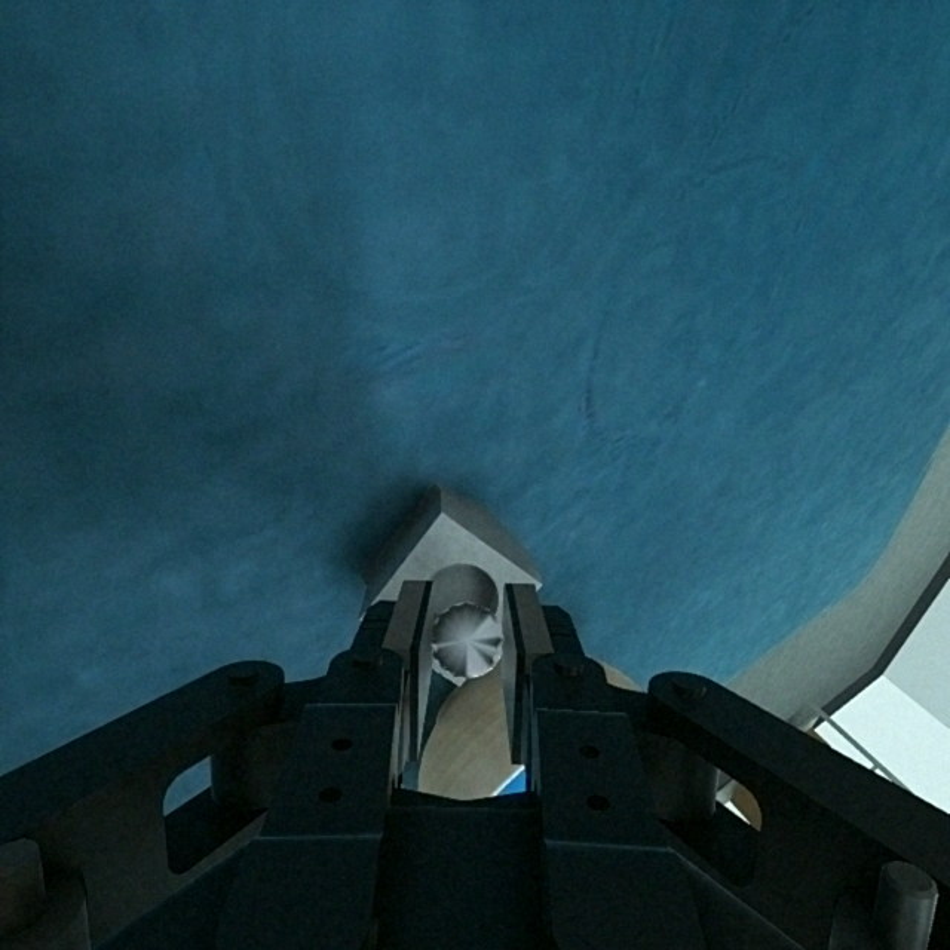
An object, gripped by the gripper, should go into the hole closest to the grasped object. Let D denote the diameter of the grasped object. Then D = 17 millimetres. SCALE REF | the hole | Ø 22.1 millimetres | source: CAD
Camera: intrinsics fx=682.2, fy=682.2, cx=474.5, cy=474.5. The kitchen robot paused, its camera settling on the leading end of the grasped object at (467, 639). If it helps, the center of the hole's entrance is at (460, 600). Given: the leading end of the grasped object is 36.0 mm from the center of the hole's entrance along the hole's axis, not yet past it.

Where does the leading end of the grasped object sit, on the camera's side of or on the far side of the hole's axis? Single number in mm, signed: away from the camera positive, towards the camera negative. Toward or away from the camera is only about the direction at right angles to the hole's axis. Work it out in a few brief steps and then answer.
Leading end at (467, 639), hole at (460, 600)
Gap along the axis ≈ 36.0 mm
Pushed straight in, it lands at (462, 584)
Its miss has a component of 15.1 px towards the camera
Scale that way ≈ 3.29 px/mm
Offset = 15.1 / 3.29 = 4.6 mm
Answer: -4.6
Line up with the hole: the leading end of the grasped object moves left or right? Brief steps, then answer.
Leading end at (467, 639), hole at (460, 600)
Gap along the axis ≈ 36.0 mm
Pushed straight in, it lands at (462, 584)
Its miss has a component of 3.2 px right
Scale that way ≈ 3.49 px/mm
Offset = 3.2 / 3.49 = 0.9 mm
Answer: left
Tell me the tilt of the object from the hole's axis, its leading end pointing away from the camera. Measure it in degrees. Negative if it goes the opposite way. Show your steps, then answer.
If it were straight, the object would be seen about 25° from end-on
It's seen about 1° from end-on
Its back end leans 25 - 1 = 24° towards the camera, so its leading end points away from the camera
Answer: 24
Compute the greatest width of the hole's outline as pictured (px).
77
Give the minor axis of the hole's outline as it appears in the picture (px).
72
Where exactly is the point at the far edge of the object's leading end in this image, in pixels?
(471, 677)
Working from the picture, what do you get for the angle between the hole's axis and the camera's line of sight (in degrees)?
22
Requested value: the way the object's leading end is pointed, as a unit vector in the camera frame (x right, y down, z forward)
[0.00, 0.22, 0.97]
